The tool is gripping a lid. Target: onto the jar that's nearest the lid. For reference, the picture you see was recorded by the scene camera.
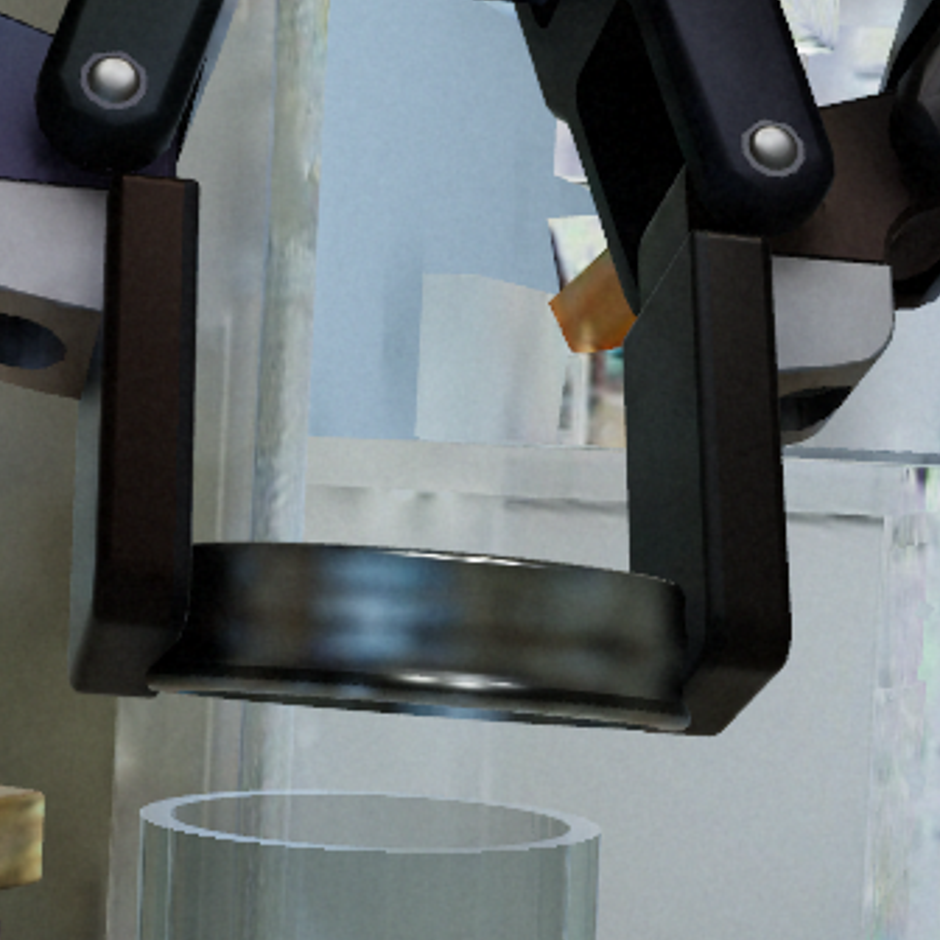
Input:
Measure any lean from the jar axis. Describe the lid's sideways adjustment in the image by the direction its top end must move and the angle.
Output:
Left, 2°
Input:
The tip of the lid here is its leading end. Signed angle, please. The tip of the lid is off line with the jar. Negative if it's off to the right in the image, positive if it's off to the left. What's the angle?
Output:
2°
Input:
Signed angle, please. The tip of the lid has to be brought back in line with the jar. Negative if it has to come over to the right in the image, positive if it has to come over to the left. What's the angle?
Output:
-2°
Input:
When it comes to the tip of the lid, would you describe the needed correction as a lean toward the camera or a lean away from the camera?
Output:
Away
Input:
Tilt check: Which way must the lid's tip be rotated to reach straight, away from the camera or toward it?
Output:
The tip must be rotated 7° away from the camera.
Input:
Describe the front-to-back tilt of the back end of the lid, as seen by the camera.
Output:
Leaning away from the camera
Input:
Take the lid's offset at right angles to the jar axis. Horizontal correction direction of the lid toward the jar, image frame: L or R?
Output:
L
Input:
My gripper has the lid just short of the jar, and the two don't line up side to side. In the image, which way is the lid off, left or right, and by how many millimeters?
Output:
Right, 3.4 mm
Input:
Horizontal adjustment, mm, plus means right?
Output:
-3.4 mm
